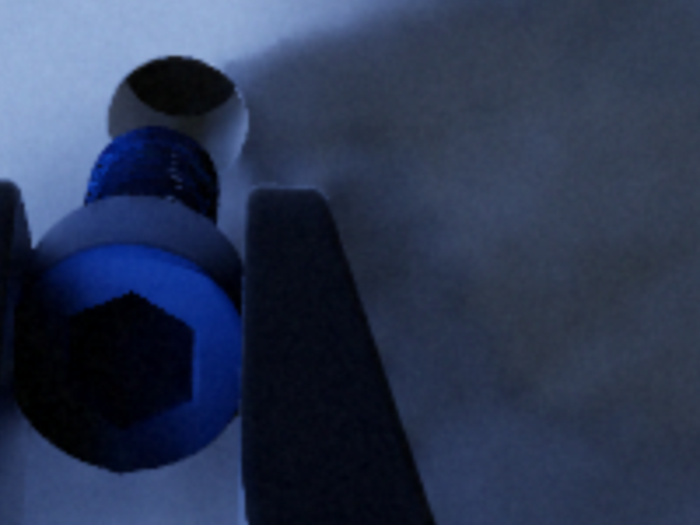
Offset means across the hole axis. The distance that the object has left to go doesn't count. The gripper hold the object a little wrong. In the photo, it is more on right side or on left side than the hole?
Left side

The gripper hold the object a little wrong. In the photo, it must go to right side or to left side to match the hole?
Right side

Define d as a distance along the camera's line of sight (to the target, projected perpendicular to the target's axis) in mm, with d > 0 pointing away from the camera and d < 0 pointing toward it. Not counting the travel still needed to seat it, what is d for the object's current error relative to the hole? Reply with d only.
1

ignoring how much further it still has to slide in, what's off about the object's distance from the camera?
it's too far

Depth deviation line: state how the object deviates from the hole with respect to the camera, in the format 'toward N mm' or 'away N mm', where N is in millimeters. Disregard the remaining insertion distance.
away 1 mm

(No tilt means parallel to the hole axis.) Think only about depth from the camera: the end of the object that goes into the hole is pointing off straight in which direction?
Away from the camera

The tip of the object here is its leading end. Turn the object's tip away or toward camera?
toward

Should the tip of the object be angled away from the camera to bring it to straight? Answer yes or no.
no
